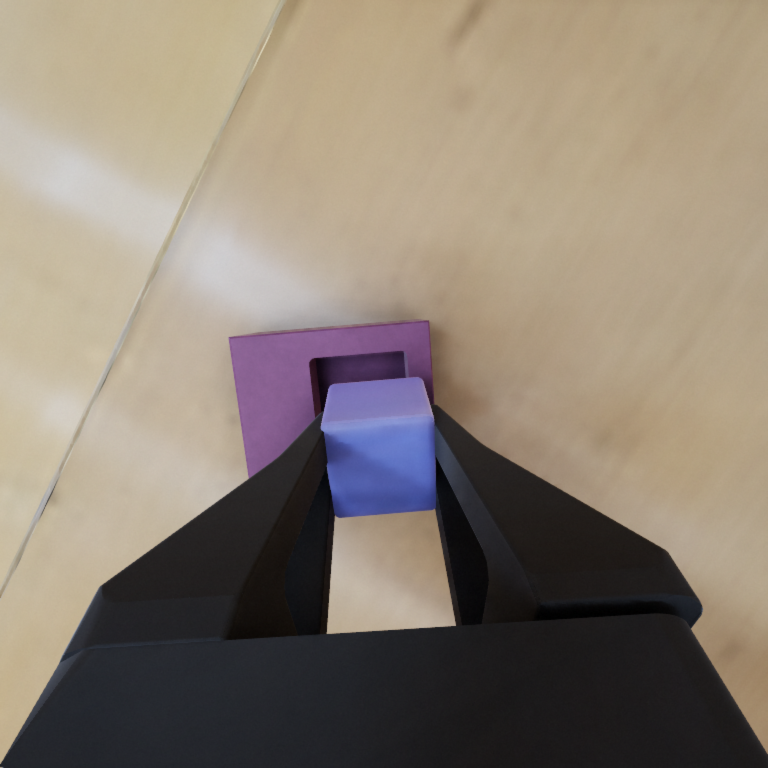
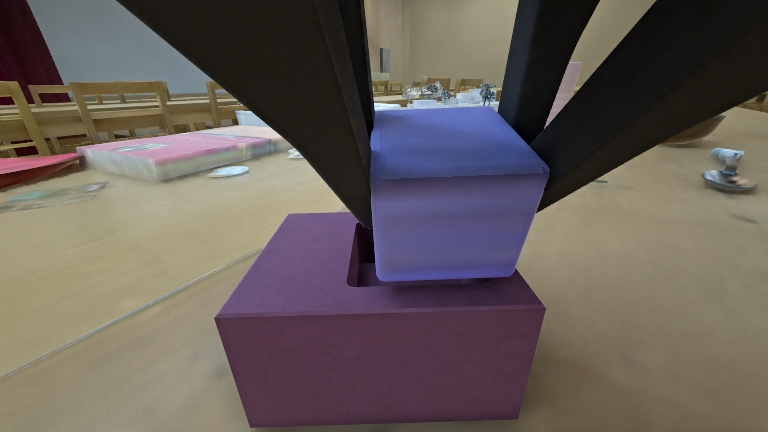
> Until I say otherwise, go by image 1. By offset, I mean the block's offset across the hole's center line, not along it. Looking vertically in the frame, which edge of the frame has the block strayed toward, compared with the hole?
The bottom edge
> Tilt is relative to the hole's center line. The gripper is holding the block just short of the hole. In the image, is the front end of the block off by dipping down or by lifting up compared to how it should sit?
up
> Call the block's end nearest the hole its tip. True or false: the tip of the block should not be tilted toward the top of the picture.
True
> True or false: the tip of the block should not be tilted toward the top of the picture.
True
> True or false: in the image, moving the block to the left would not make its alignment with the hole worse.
True
